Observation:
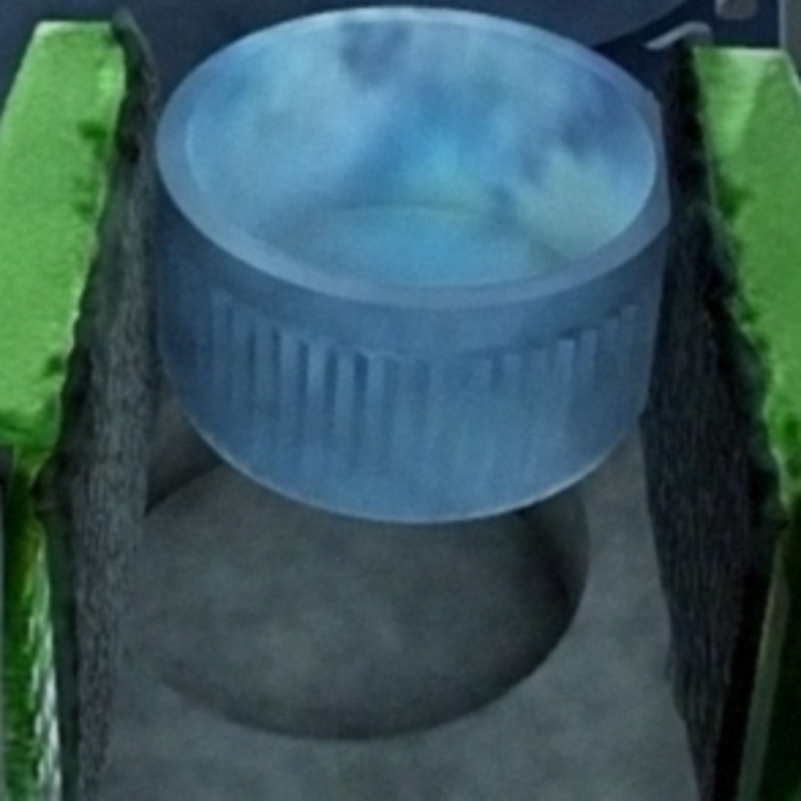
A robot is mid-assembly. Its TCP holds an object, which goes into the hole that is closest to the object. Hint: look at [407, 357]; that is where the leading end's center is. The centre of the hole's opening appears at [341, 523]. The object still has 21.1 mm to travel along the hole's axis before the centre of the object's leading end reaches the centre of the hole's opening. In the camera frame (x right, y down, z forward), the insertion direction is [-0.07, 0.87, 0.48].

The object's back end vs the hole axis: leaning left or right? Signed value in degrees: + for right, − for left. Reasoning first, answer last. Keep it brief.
Leading end at [407, 357]
10 mm back along its center line: [416, 226]
If it were straight, that would be at [417, 229]
The difference has a component of 0.6 px left
At about 16.9 px/mm, that's 0.6 / 16.9 = 0.0 mm
Its back end leans asin(0.0 / 10) = 0° that way
Answer: 0
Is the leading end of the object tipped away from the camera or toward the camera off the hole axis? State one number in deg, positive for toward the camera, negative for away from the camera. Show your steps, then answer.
If it were straight, the object would be seen about 48° from end-on
It's seen about 49° from end-on
Its back end leans 49 - 48 = 1° away from the camera, so its leading end points toward the camera
Answer: 1
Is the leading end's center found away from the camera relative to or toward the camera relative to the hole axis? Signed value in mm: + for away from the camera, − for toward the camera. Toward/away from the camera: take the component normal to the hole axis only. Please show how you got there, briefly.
Leading end at [407, 357], hole at [341, 523]
Gap along the axis ≈ 21.1 mm
Pushed straight in, it lands at [389, 596]
Its miss has a component of 69.7 px toward the camera
Scale that way ≈ 11.41 px/mm
Offset = 69.7 / 11.41 = 6.1 mm
Answer: -6.1
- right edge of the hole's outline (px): [589, 538]
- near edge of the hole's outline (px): [323, 740]
